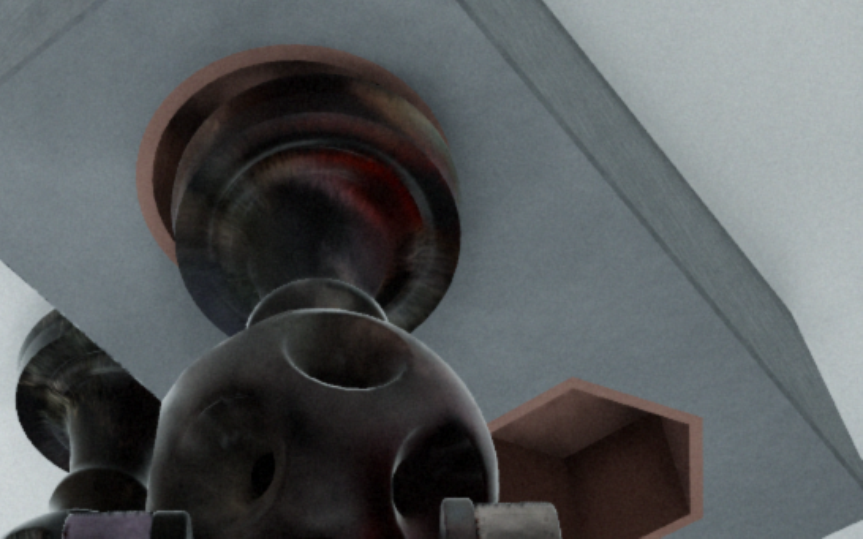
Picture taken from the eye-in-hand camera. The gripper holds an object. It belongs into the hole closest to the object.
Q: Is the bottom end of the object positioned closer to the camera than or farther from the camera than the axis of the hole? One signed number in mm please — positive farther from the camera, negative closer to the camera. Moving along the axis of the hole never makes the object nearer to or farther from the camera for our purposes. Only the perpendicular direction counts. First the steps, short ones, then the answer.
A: Leading end at (315, 203), hole at (294, 186)
Gap along the axis ≈ 4.2 mm
Pushed straight in, it lands at (316, 181)
Its miss has a component of 5.8 px closer to the camera
Scale that way ≈ 7.73 px/mm
Offset = 5.8 / 7.73 = 0.8 mm
=> -0.8

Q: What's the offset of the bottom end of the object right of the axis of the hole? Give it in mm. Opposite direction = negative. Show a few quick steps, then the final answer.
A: Leading end at (315, 203), hole at (294, 186)
Gap along the axis ≈ 4.2 mm
Pushed straight in, it lands at (316, 181)
Its miss has a component of 22.1 px right
Scale that way ≈ 9.22 px/mm
Offset = 22.1 / 9.22 = 2.4 mm
=> +2.4

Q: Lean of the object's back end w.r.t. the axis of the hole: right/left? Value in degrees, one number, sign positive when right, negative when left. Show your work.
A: Leading end at (315, 203)
30 mm back along its center line: (321, 364)
If it were straight, that would be at (313, 397)
The difference has a component of 6.7 px right
At about 11.73 px/mm, that's 6.7 / 11.73 = 0.6 mm
Its back end leans asin(0.6 / 30) = 1° that way, so its leading end points left
=> +1

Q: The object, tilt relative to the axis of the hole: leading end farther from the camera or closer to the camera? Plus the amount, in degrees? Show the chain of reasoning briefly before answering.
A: If it were straight, the object would be seen about 34° from end-on
It's seen about 27° from end-on
Its back end leans 34 - 27 = 7° closer to the camera, so its leading end points farther from the camera
=> farther, 7°
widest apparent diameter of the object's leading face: 286 px
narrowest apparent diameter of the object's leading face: 254 px
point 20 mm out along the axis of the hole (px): (289, 300)
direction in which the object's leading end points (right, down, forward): [0.03, -0.42, 0.91]
